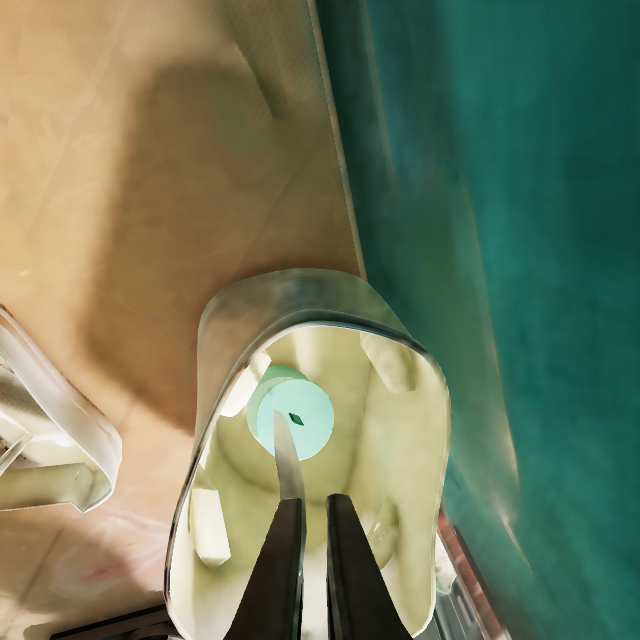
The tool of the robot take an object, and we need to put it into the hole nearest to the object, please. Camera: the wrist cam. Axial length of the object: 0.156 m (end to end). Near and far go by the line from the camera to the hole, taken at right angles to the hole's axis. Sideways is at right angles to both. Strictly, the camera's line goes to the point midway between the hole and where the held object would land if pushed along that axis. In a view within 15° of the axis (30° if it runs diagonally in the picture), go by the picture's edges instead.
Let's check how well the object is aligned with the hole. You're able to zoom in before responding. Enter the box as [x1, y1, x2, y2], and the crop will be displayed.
[230, 370, 330, 470]
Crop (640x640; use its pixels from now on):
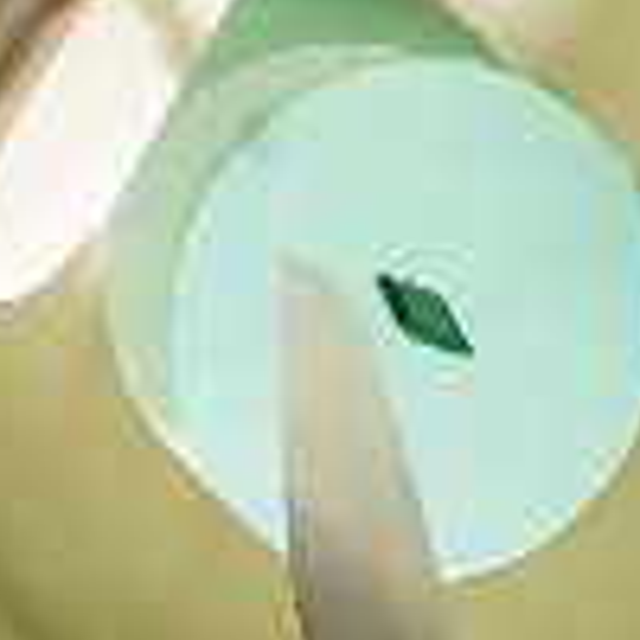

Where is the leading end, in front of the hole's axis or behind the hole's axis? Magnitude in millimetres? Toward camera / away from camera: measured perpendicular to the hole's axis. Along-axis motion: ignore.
11.5 mm in front

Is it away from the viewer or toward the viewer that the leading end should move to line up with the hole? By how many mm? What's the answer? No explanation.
11.5 mm away

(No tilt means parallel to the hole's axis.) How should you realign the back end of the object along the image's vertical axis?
Tilt it up

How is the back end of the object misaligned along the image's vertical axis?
Tilted down

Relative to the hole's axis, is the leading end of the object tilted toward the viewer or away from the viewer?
Away

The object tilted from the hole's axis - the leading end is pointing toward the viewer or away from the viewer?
Away
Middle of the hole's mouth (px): [423, 316]
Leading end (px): [320, 279]
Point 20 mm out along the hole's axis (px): [488, 346]
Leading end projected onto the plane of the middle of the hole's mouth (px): [303, 271]
